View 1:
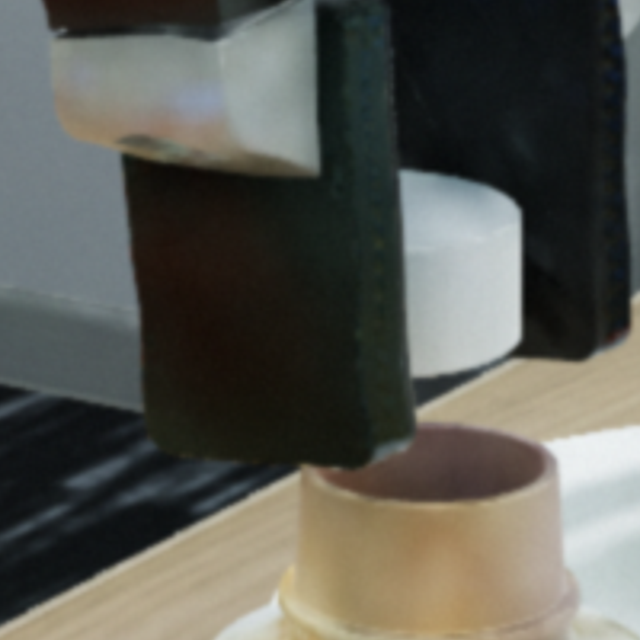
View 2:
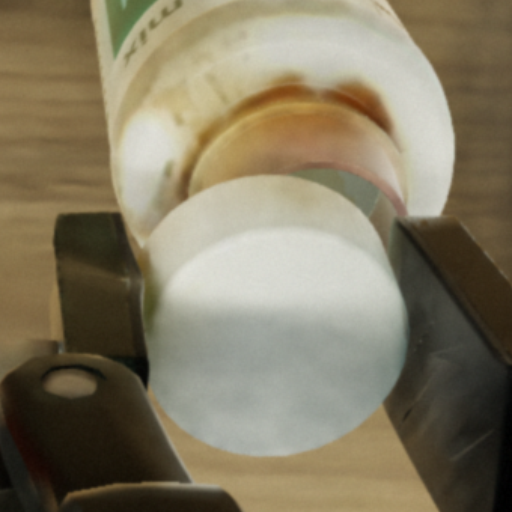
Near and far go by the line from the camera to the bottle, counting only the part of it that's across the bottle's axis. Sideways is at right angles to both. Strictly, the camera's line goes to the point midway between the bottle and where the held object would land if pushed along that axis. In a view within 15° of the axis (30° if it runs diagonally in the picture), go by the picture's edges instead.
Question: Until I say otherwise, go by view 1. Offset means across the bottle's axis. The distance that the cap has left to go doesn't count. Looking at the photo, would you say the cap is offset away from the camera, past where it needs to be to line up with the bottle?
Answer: No

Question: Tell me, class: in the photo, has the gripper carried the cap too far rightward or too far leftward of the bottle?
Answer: It has carried it too far leftward.

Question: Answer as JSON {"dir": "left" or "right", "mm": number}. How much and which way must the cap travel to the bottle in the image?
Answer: {"dir": "right", "mm": 6.2}
